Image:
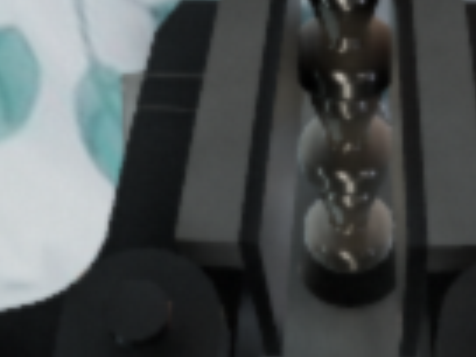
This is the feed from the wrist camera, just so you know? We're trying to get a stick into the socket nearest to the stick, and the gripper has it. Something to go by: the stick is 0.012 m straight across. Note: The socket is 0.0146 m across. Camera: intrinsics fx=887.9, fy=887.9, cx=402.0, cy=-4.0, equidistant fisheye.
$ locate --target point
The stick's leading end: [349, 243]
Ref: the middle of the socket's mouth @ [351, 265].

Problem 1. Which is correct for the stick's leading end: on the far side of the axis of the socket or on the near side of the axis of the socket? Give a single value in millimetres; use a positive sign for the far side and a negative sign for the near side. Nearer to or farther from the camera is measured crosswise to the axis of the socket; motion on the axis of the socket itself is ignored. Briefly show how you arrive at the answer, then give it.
Leading end at [349, 243], socket at [351, 265]
Gap along the axis ≈ 3.1 mm
Pushed straight in, it lands at [350, 256]
Its miss has a component of 8.5 px to the far side
Scale that way ≈ 5.55 px/mm
Offset = 8.5 / 5.55 = 1.5 mm
Answer: 1.5
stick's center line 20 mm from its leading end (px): [347, 144]
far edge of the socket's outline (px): [349, 226]
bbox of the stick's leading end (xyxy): [306, 211, 392, 277]
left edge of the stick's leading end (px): [306, 244]
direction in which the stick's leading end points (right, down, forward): [-0.03, 0.81, 0.59]
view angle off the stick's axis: 38 degrees
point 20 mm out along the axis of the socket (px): [348, 168]
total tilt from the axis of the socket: 1 degree
